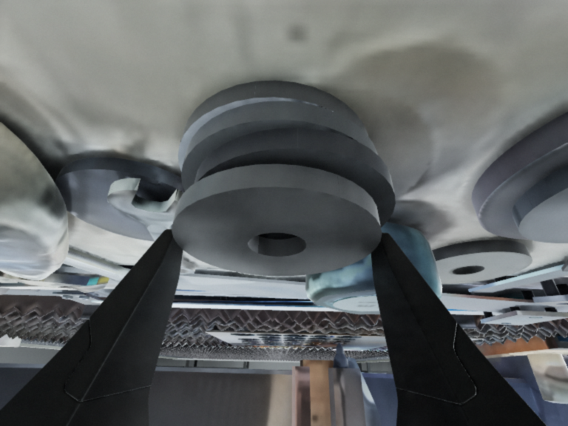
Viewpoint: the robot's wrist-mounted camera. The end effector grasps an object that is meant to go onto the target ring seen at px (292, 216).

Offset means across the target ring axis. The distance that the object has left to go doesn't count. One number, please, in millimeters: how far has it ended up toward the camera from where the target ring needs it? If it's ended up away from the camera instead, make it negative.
-3.2 mm
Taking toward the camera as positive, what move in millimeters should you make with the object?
3.2 mm
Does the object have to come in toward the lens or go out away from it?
in
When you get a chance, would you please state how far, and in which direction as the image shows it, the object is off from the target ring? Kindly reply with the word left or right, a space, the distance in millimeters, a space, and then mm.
left 5.4 mm
